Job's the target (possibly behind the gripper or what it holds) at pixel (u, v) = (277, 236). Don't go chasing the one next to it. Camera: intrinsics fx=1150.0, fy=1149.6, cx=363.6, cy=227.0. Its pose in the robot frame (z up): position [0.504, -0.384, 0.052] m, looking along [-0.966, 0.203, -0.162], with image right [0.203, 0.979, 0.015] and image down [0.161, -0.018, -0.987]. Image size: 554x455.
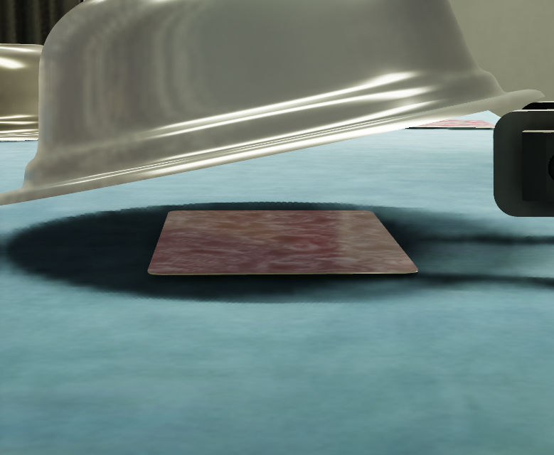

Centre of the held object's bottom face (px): x=268, y=149
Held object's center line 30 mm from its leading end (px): x=244, y=28
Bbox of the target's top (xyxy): [144, 210, 422, 273]
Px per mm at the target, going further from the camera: 0.7
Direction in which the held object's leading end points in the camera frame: [0.19, 0.98, 0.10]
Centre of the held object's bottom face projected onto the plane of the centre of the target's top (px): x=268, y=232
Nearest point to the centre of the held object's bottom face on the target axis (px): x=277, y=152
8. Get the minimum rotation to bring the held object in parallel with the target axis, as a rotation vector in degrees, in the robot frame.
[-11, 6, 0]
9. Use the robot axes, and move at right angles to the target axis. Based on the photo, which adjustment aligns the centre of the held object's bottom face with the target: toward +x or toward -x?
+x
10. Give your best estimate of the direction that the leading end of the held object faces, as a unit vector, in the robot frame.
[0.10, 0.19, -0.98]
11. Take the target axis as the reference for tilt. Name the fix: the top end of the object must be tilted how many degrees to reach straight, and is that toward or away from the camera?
4.5 degrees toward the camera
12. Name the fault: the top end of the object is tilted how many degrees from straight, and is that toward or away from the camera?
4.5 degrees away from the camera
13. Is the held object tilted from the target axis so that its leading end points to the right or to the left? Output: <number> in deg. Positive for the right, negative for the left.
+11.6
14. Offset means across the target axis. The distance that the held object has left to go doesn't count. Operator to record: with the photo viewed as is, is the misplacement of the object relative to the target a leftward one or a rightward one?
Leftward
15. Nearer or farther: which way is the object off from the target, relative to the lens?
Farther
